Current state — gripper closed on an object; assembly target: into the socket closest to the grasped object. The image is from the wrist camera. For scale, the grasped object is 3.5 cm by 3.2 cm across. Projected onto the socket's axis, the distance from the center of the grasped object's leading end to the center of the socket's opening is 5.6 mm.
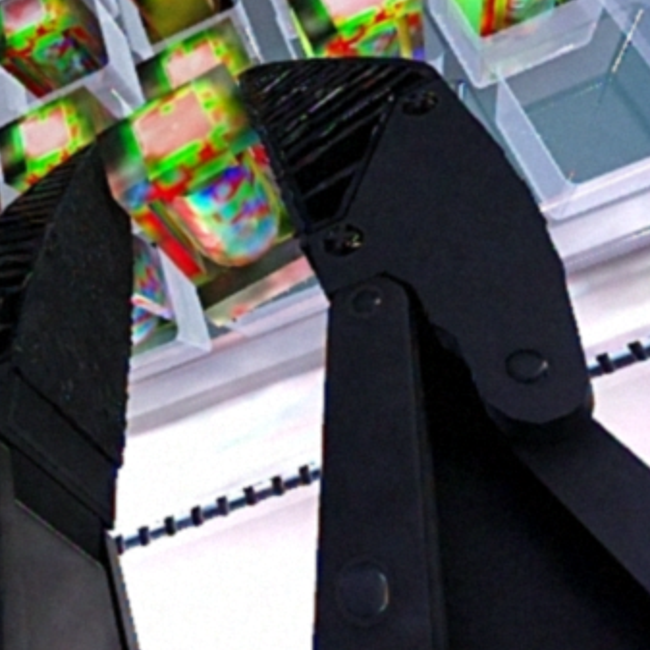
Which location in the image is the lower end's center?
(257, 251)
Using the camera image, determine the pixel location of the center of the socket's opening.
(255, 233)
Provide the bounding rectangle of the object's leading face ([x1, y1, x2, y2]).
[197, 188, 325, 322]
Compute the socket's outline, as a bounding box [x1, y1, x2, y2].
[172, 144, 350, 328]
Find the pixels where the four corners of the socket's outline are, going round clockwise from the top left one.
(172, 198), (299, 144), (350, 273), (208, 328)
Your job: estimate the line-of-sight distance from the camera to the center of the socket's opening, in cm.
17.5 cm
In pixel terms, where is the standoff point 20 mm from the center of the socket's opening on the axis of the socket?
(233, 209)
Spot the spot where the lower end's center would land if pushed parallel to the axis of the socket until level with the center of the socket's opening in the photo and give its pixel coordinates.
(262, 257)
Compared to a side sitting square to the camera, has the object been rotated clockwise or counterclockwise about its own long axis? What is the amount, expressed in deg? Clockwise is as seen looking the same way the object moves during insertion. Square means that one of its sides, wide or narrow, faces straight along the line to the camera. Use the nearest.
clockwise, 7 deg
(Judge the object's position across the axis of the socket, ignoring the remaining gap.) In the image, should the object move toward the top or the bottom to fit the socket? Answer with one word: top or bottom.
top
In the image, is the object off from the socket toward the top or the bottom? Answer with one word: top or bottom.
bottom
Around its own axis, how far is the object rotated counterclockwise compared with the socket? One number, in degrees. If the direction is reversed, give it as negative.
9
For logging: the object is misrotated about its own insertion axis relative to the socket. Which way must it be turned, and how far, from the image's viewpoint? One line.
clockwise 9 degrees
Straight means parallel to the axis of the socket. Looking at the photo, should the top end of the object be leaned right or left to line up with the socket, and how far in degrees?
Right, 4°
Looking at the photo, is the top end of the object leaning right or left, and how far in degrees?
Left, 4°
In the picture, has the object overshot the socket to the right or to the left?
It has overshot to the right.
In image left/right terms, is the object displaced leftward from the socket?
No
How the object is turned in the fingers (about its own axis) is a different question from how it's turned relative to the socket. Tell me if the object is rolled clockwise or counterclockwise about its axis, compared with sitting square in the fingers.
counterclockwise
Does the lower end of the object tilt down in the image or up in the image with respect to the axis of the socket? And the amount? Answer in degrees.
down, 14 deg
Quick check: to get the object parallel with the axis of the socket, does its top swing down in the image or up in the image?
down
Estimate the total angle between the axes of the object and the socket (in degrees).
15 deg
